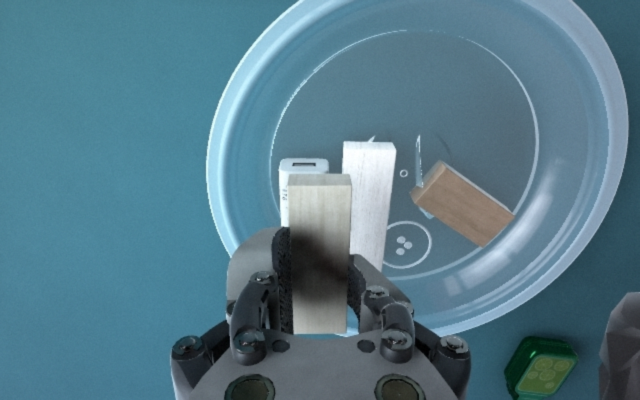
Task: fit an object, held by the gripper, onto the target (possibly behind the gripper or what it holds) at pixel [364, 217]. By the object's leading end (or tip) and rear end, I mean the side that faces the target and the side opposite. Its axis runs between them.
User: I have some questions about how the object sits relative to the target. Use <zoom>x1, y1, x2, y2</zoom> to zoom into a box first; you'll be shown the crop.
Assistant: <zoom>170, 90, 420, 340</zoom>
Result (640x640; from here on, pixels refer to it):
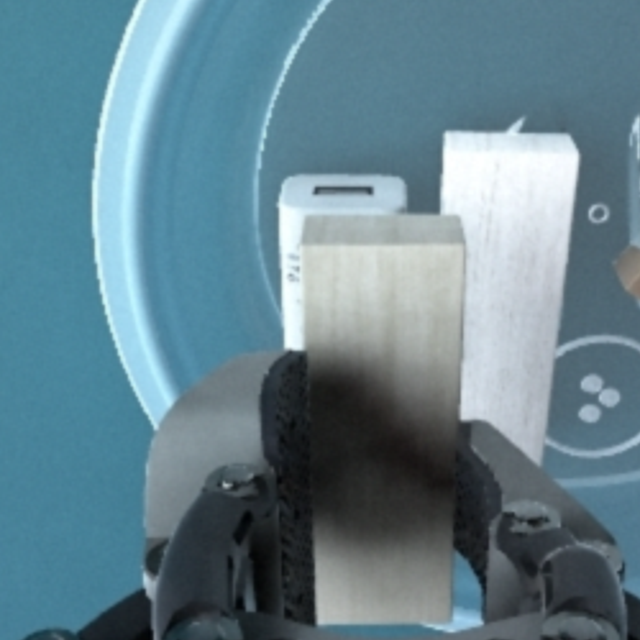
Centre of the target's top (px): [499, 327]
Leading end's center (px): [382, 413]
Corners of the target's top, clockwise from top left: [447, 149], [582, 152], [542, 475], [428, 474]
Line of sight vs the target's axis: 31°
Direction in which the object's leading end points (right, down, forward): [-0.01, -0.44, 0.90]
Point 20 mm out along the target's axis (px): [509, 371]
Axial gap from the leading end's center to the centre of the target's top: 37.9 mm
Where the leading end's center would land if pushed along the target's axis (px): [381, 323]
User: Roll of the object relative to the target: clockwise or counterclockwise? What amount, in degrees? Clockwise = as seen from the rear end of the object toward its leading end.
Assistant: Counterclockwise, 1°
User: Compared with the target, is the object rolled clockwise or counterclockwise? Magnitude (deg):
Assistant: Counterclockwise, 1°
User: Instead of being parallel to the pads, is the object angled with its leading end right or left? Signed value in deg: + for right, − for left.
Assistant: 0
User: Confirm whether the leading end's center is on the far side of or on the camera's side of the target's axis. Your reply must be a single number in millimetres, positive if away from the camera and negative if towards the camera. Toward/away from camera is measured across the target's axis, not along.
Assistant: -4.8
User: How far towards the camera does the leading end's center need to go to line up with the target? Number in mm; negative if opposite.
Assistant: -4.8
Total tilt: 1°
